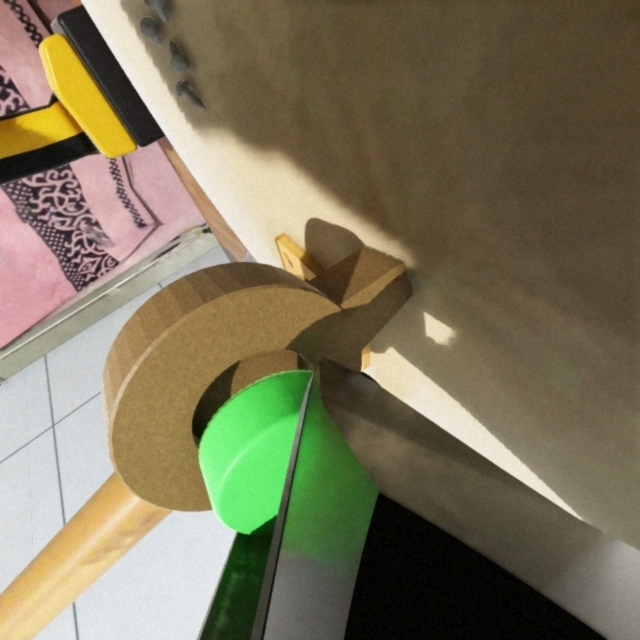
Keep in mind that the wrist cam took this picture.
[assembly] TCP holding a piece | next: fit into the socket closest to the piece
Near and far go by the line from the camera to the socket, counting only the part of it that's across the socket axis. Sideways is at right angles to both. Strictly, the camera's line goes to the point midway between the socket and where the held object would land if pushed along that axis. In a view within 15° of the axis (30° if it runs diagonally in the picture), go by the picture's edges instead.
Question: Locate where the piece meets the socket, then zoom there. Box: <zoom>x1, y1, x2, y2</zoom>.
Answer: <zoom>120, 260, 410, 550</zoom>
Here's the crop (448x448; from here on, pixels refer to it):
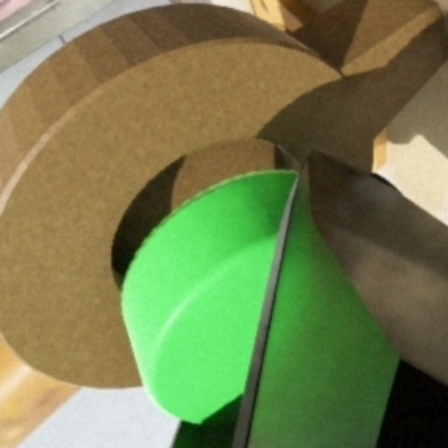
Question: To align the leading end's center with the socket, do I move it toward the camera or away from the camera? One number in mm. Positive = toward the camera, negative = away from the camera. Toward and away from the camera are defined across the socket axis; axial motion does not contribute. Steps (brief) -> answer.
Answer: Leading end at x=243, y=267, socket at x=218, y=230
Gap along the axis ≈ 13.7 mm
Pushed straight in, it lands at x=205, y=211
Its miss has a component of 22.7 px toward the camera
Scale that way ≈ 4.33 px/mm
Offset = 22.7 / 4.33 = 5.2 mm
=> -5.2
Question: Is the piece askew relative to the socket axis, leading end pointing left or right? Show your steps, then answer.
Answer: Leading end at x=243, y=267
10 mm back along its center line: x=273, y=323
If it were straight, that would be at x=279, y=319
The difference has a component of 7.8 px left
At about 8.29 px/mm, that's 7.8 / 8.29 = 0.9 mm
Its tail end leans asin(0.9 / 10) = 5° that way, so its leading end points right
=> right
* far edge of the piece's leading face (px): x=281, y=322
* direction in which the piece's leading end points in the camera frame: [-0.47, -0.46, 0.76]
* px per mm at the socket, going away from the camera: 4.2
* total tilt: 5°
